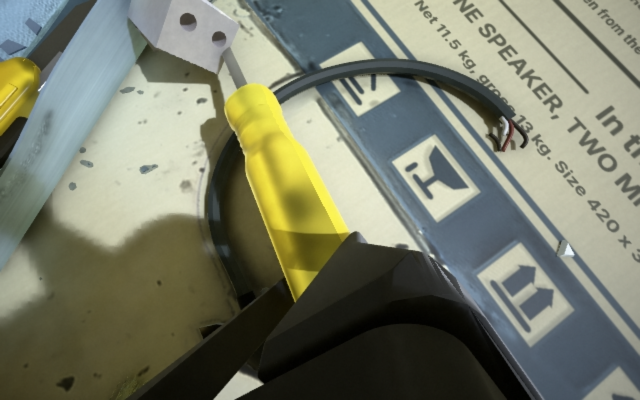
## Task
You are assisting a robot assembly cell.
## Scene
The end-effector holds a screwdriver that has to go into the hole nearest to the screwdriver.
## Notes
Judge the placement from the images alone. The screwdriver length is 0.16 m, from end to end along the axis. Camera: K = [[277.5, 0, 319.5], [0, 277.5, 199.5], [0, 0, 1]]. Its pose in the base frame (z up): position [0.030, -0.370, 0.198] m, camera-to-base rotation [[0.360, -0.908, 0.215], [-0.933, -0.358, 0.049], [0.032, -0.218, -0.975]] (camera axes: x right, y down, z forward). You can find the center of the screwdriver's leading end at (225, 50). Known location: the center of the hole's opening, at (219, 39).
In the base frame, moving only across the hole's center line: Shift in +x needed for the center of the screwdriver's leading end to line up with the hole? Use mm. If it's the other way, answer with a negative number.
1.0
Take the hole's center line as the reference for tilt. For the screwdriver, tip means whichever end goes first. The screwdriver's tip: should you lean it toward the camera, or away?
toward
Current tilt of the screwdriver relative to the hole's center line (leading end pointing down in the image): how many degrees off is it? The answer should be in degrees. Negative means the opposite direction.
-15
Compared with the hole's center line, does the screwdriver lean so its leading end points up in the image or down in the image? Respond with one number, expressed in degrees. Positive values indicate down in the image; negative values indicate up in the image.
-15
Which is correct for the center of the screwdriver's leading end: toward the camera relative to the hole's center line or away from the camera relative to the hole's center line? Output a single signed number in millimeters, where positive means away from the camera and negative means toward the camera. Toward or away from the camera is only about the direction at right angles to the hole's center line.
4.5
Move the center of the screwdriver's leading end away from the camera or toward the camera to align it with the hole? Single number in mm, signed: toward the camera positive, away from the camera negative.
4.5
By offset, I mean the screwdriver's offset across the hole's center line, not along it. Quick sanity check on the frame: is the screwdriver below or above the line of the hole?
Below
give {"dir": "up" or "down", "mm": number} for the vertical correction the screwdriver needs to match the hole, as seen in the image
{"dir": "up", "mm": 2.2}
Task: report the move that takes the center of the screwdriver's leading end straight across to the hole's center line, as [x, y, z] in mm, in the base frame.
[1.0, 1.2, 4.8]
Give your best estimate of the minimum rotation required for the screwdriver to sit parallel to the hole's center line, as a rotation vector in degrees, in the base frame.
[0, 5, 14]
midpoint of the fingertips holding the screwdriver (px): (331, 265)
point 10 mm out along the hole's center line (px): (227, 46)
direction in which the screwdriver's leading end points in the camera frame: [-0.41, -0.81, 0.42]
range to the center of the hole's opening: 18.6 cm
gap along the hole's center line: 3.1 mm
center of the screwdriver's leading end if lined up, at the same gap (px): (221, 41)
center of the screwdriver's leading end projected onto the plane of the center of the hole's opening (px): (223, 48)
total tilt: 15 deg
